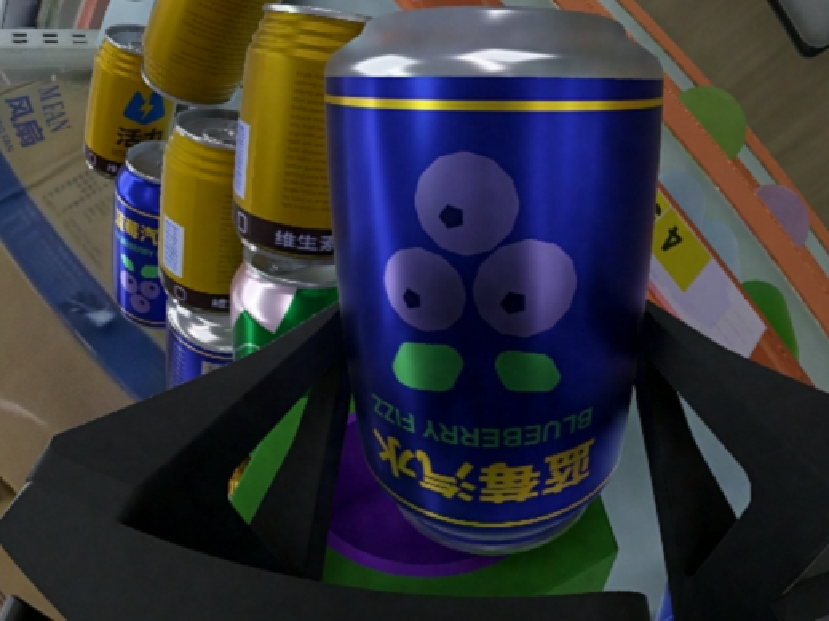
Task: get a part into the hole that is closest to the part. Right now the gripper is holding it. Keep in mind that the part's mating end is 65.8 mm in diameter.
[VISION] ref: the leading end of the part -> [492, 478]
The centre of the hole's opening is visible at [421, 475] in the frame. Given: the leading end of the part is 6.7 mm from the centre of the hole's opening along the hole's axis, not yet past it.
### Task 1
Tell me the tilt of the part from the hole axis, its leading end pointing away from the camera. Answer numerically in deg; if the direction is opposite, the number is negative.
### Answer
3
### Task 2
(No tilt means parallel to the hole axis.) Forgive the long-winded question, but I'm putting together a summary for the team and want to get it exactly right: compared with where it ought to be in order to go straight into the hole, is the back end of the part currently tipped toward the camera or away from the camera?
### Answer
Toward
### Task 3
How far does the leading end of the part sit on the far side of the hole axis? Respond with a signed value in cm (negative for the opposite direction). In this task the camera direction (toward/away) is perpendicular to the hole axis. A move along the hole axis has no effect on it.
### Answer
-0.61
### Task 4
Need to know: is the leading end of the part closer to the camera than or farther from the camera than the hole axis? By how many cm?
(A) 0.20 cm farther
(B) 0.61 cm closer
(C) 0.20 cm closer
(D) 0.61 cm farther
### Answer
B
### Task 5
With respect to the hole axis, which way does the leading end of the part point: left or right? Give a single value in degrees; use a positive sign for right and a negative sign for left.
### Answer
4
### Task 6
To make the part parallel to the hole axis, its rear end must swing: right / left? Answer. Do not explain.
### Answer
Right
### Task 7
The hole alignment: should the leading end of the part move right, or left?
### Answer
Left
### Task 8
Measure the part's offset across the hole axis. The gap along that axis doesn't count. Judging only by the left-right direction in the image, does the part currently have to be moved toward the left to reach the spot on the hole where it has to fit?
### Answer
Yes
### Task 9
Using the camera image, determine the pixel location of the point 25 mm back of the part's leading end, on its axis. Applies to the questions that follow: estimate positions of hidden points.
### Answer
[492, 412]
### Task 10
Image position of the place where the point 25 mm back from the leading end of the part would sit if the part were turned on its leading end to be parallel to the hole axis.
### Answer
[499, 410]
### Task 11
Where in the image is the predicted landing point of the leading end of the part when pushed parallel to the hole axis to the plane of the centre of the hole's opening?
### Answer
[490, 494]
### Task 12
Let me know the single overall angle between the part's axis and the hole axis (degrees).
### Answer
5
